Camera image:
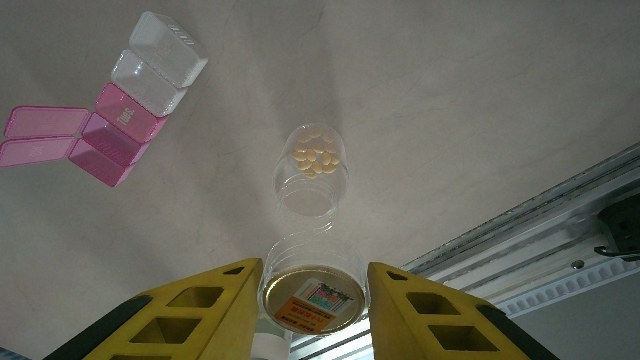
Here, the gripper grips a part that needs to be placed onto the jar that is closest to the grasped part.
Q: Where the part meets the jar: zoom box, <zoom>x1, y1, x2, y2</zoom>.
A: <zoom>220, 170, 410, 360</zoom>
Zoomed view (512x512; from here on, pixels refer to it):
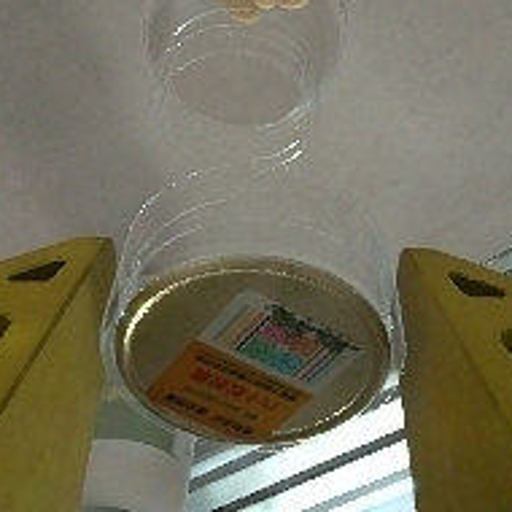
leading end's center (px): (257, 269)
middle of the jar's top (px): (233, 118)
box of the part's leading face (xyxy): [124, 162, 391, 358]
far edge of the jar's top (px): (227, 183)
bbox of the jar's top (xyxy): [148, 45, 317, 183]
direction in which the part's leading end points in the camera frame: [0.03, -0.45, 0.89]
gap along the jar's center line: 38.2 mm
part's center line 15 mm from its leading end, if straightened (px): (251, 364)
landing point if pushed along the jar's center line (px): (266, 114)

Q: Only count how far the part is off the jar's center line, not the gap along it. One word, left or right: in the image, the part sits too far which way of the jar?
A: right

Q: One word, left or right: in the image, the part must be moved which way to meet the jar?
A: left

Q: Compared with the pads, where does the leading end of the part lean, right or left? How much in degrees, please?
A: right, 1°

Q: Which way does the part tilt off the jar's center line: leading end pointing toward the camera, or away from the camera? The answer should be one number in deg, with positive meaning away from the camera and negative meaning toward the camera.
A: 2
